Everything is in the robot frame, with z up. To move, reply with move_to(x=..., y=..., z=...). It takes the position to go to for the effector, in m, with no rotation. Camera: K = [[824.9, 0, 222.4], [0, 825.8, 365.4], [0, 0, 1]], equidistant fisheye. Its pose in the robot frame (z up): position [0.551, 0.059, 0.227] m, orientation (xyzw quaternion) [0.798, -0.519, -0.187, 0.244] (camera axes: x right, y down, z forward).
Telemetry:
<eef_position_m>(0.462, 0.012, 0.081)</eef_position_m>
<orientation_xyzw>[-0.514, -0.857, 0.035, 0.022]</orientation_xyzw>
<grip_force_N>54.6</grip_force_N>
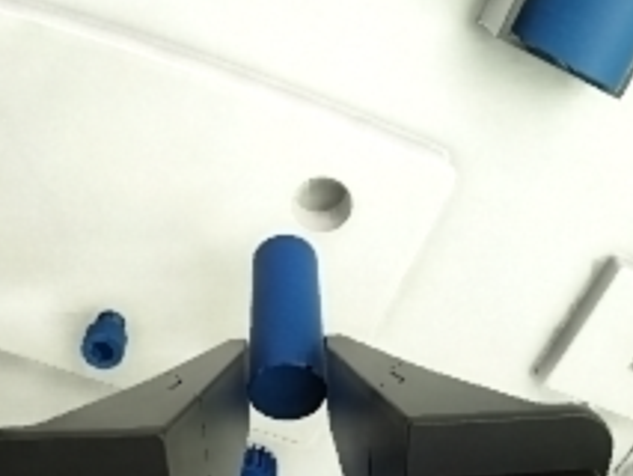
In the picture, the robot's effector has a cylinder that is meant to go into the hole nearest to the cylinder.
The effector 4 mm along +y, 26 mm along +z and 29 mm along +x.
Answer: move_to(x=0.491, y=0.016, z=0.107)
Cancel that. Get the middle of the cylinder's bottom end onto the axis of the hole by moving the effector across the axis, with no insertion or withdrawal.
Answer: move_to(x=0.469, y=0.004, z=0.081)
